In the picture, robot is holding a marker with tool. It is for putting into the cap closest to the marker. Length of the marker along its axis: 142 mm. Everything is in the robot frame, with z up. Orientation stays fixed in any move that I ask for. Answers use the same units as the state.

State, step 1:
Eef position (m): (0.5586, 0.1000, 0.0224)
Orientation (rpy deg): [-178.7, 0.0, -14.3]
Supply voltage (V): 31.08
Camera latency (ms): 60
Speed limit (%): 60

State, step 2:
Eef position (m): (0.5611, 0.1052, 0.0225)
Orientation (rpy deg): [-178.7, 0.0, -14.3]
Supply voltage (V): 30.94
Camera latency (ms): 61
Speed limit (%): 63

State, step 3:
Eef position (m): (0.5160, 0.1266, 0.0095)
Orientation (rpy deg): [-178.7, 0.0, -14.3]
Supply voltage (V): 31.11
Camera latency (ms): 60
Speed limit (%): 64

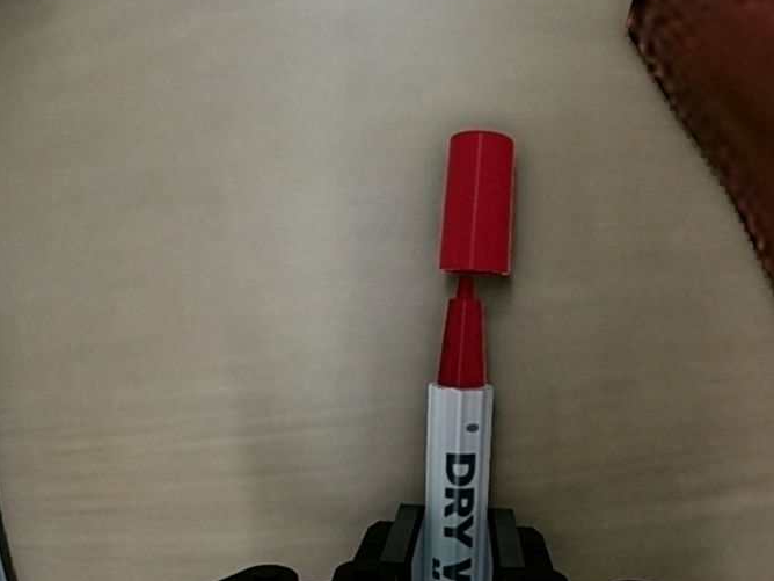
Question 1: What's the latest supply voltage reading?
31.11 V
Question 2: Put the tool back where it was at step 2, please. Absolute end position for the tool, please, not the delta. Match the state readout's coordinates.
(0.5611, 0.1052, 0.0225)
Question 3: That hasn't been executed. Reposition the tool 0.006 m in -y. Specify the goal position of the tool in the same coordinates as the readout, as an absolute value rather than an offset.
(0.5160, 0.1206, 0.0095)
